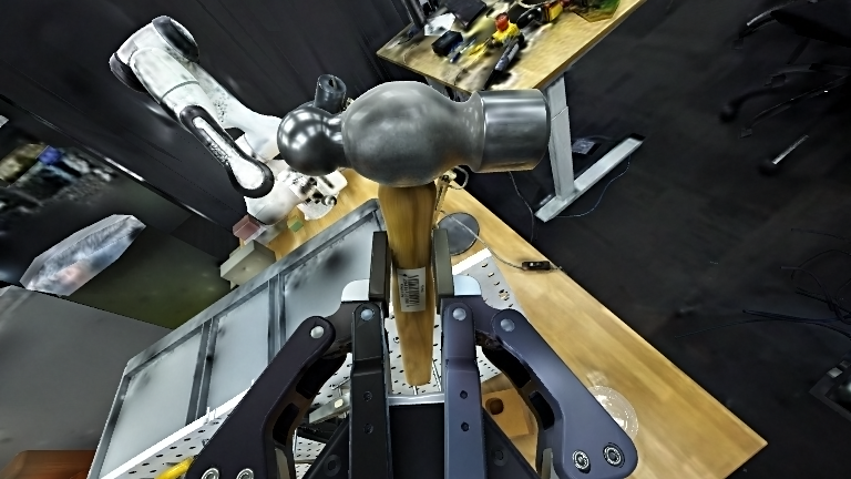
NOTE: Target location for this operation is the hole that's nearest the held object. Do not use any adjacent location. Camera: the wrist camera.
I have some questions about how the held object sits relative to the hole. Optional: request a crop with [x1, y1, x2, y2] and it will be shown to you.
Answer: [310, 259, 530, 479]
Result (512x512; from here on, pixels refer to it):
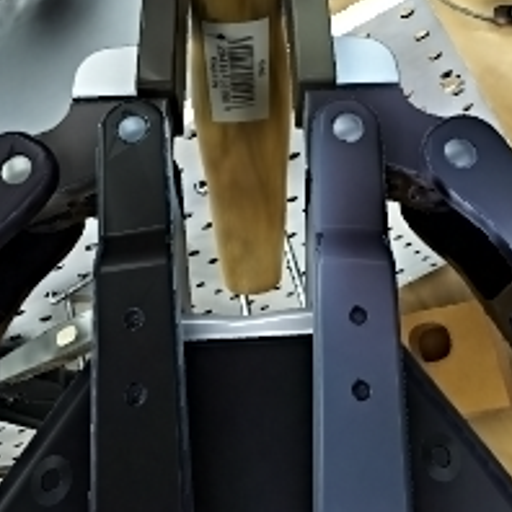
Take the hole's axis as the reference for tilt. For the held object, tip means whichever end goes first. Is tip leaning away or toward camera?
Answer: away
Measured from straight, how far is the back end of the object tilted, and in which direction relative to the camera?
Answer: 23°, toward the camera
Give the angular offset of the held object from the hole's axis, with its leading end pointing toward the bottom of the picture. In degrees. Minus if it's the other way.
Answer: 13
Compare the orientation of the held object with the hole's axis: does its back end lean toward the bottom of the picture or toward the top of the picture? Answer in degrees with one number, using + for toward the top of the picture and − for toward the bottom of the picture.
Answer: 13
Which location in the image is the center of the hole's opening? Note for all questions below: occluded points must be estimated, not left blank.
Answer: [429, 341]
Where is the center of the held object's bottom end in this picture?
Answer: [252, 270]
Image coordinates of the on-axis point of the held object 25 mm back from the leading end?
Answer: [251, 255]
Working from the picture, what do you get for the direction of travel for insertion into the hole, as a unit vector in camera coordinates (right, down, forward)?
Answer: [0.43, 0.52, 0.74]
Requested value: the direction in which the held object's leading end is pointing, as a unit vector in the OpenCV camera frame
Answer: [0.00, 0.63, 0.78]
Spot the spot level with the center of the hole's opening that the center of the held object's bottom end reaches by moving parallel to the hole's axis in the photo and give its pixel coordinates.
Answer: [430, 341]
